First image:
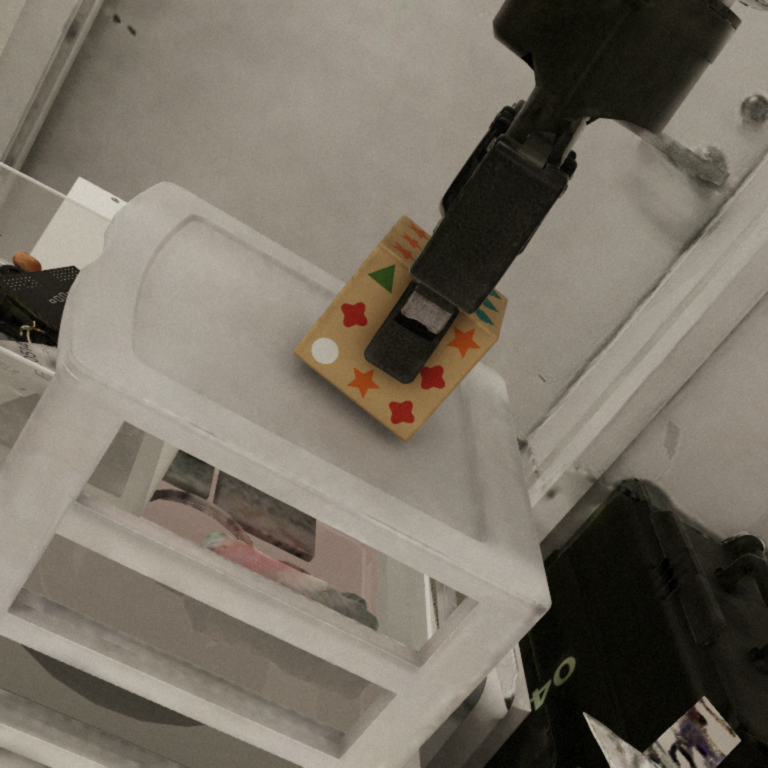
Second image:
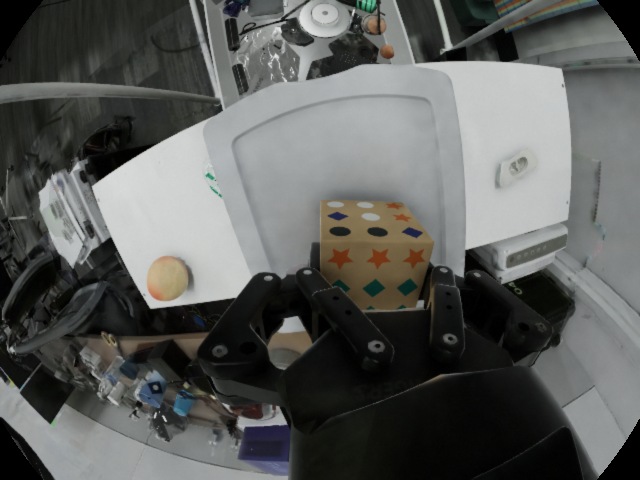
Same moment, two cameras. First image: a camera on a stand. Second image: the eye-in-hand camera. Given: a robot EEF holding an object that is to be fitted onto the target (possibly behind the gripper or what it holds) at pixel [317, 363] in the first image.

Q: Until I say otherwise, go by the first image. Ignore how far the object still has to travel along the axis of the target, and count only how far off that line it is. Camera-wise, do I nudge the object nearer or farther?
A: nearer
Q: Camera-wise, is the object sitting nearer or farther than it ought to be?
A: farther
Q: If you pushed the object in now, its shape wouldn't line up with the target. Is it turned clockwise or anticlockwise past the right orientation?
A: It's turned clockwise past it.
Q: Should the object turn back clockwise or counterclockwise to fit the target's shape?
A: counterclockwise
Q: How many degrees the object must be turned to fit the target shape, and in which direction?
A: 14° counterclockwise
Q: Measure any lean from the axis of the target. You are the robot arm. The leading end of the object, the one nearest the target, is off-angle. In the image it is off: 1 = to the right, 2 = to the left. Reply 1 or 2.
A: 2
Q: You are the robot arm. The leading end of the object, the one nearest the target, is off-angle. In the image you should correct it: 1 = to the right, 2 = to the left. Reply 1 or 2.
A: 1
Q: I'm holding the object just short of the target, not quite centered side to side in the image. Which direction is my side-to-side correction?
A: Leftward.
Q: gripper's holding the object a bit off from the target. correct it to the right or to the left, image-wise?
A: to the left
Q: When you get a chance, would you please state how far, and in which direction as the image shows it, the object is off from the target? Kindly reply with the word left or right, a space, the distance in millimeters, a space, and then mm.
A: right 18.1 mm
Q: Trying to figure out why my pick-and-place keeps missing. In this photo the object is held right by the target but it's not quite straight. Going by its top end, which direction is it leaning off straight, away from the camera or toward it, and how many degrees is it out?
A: Away from the camera, 3°
